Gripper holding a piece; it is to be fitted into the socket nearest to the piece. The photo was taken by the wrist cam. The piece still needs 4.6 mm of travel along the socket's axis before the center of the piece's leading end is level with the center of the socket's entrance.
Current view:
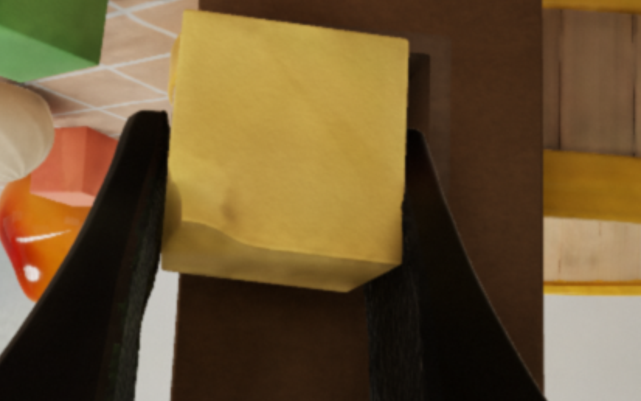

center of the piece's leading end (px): (261, 189)
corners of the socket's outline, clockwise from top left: (246, 36), (430, 51), (426, 238), (234, 225)
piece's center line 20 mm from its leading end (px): (278, 159)
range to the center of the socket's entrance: 16.1 cm
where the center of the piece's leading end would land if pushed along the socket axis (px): (259, 194)
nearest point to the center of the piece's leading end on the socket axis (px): (339, 130)
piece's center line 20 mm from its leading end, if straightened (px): (273, 166)
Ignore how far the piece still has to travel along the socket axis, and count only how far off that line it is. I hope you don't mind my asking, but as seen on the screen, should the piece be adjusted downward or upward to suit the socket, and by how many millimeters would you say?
Upward, 11.5 mm
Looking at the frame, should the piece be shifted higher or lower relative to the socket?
Higher
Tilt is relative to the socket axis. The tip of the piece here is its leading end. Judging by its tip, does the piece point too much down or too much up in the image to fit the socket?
down
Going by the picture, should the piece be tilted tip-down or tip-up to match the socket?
tip-up
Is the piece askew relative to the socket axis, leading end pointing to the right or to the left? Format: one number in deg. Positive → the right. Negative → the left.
-2.3
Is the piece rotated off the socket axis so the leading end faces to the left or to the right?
left
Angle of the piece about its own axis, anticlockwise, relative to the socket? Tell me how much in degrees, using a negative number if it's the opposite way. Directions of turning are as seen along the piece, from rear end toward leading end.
-1.5
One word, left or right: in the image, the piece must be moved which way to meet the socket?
right
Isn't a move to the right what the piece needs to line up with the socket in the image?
Yes
